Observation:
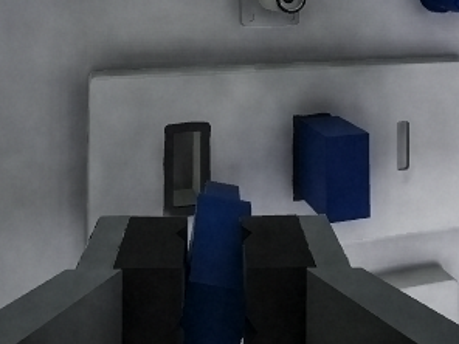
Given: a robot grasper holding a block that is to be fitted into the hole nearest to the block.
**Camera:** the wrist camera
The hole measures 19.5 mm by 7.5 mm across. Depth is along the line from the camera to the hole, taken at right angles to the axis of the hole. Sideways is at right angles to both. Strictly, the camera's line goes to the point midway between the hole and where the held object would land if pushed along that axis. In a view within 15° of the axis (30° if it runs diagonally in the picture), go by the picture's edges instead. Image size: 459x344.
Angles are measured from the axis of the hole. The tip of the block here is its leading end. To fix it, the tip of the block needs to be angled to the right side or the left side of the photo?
It needs to be angled to the left side.

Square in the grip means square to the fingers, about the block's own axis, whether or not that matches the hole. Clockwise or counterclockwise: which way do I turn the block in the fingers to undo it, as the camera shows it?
counterclockwise

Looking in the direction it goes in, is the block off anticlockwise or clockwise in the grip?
clockwise

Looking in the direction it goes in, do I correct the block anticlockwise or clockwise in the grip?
anticlockwise

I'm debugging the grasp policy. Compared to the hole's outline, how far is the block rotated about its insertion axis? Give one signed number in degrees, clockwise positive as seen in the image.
9.9°

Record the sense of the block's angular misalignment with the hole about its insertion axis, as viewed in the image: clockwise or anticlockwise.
clockwise

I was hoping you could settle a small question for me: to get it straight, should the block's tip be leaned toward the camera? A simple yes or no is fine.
Yes

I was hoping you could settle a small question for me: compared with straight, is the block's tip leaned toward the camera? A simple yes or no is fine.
No
